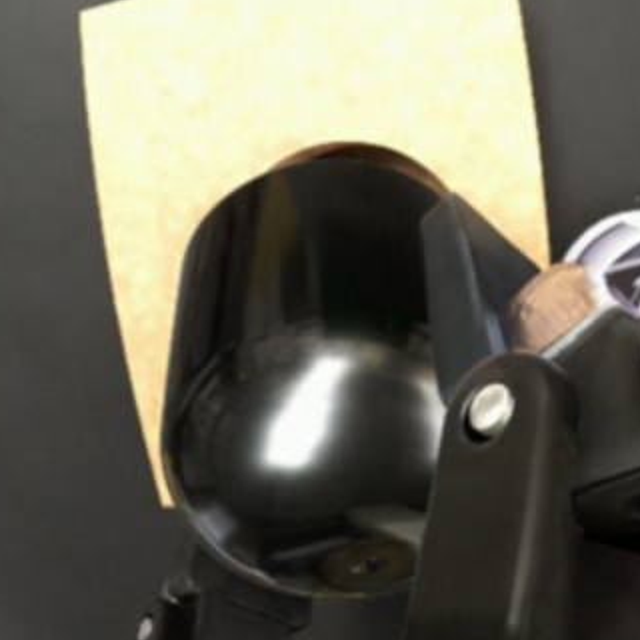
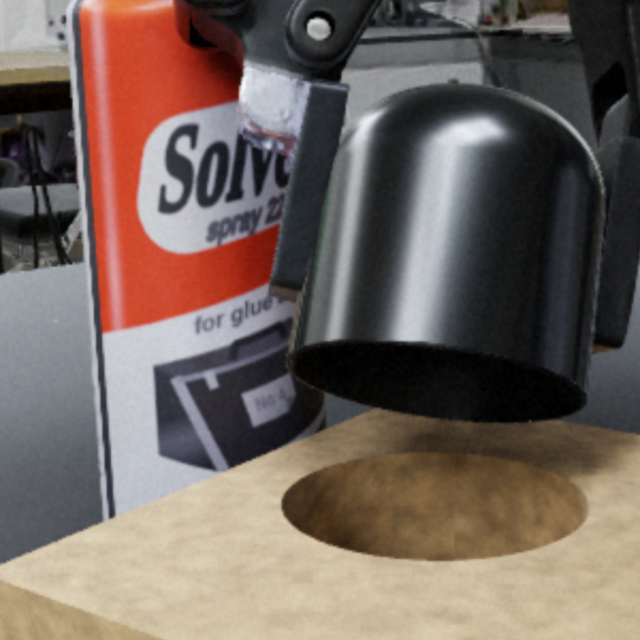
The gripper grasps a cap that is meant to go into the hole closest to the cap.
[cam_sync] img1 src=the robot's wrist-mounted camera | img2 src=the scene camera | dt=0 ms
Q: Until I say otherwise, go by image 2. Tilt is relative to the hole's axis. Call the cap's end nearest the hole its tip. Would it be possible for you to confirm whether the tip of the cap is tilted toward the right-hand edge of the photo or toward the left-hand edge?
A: It is tilted toward the left-hand edge.
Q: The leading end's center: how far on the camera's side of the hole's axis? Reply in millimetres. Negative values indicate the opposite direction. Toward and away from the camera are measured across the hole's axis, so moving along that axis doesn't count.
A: 0.5
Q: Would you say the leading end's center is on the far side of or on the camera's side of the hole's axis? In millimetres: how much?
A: Camera's side, 0.5 mm
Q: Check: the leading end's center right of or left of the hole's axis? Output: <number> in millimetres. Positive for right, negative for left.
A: 0.0
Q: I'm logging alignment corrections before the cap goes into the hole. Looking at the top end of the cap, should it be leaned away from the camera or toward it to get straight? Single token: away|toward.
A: toward
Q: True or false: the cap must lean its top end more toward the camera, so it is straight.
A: True
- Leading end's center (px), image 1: (329, 291)
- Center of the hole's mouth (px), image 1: (347, 272)
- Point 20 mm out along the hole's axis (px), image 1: (332, 291)
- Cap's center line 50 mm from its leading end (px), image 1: (364, 548)
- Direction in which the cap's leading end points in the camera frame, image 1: [-0.12, -0.57, 0.82]
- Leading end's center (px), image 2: (433, 386)
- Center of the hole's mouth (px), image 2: (433, 500)
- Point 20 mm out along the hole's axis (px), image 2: (433, 395)
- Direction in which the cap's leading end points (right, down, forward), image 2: [-0.16, 0.97, -0.19]
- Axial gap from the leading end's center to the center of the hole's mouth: 21.7 mm
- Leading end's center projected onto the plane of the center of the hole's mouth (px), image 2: (433, 501)
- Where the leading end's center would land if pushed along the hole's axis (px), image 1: (345, 270)
